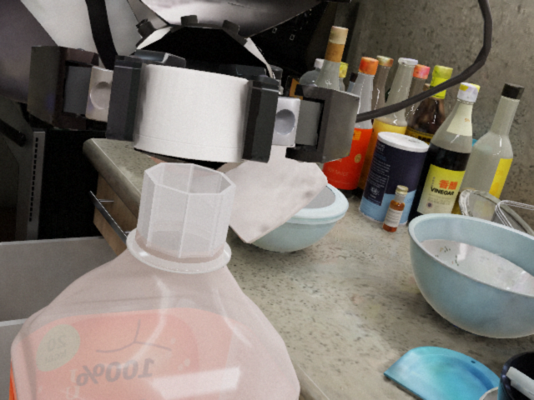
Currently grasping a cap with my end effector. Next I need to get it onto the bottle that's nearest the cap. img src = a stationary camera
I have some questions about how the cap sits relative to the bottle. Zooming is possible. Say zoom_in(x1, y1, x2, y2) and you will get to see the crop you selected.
zoom_in(60, 40, 260, 240)
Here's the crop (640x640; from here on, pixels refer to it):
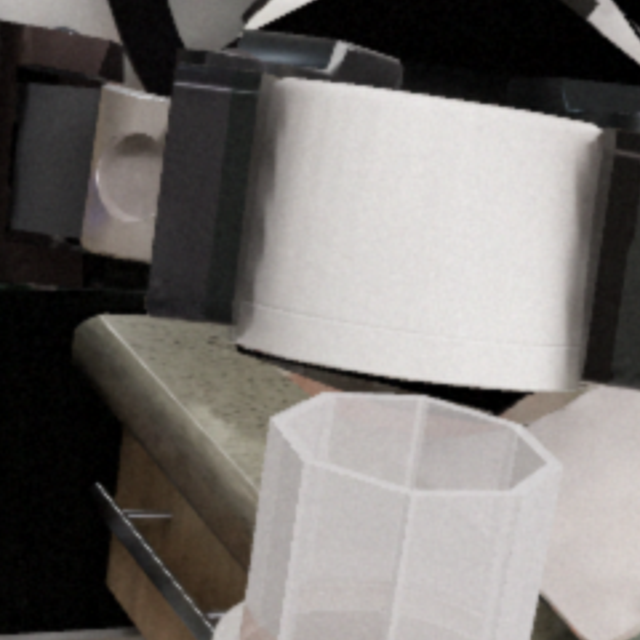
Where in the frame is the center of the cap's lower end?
(409, 361)
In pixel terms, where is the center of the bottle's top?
(417, 441)
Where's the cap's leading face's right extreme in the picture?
(588, 385)
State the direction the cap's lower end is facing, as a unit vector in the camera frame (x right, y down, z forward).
[-0.14, 0.98, 0.16]
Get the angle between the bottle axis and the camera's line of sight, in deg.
70°
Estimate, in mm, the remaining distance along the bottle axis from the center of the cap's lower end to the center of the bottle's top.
8.3 mm
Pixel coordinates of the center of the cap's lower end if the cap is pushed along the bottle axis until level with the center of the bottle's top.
(396, 445)
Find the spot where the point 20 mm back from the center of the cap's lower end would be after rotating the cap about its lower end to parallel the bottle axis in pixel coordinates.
(443, 145)
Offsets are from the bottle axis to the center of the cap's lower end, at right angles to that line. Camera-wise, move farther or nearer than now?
Farther
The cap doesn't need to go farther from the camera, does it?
Yes, it does.
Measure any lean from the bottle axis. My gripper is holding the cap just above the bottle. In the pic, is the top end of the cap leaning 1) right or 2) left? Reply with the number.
2
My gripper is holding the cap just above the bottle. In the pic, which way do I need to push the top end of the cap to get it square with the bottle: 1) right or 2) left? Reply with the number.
1
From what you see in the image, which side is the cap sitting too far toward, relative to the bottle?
The left
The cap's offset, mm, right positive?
-1.9 mm
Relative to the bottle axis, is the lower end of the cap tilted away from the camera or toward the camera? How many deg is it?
toward, 12°
